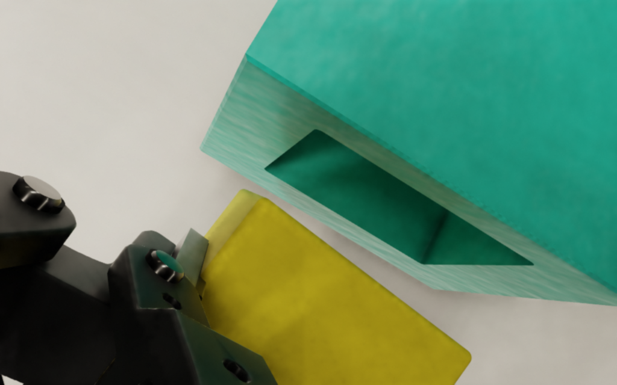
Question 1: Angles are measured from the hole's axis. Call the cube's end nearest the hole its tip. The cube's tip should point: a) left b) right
a
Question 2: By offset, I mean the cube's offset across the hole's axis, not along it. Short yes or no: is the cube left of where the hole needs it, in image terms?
Yes
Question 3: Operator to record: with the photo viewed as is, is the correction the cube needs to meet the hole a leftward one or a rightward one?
Rightward
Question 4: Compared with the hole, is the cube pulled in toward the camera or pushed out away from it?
Pulled in
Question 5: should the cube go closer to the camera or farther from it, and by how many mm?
farther from the camera, 2.3 mm
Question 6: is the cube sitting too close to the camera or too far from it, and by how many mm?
too close to the camera, 2.3 mm
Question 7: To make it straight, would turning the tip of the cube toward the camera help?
No
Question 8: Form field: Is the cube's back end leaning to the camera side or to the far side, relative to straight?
The back end leans 7° to the far side.
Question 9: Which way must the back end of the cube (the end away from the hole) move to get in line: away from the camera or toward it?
Toward it
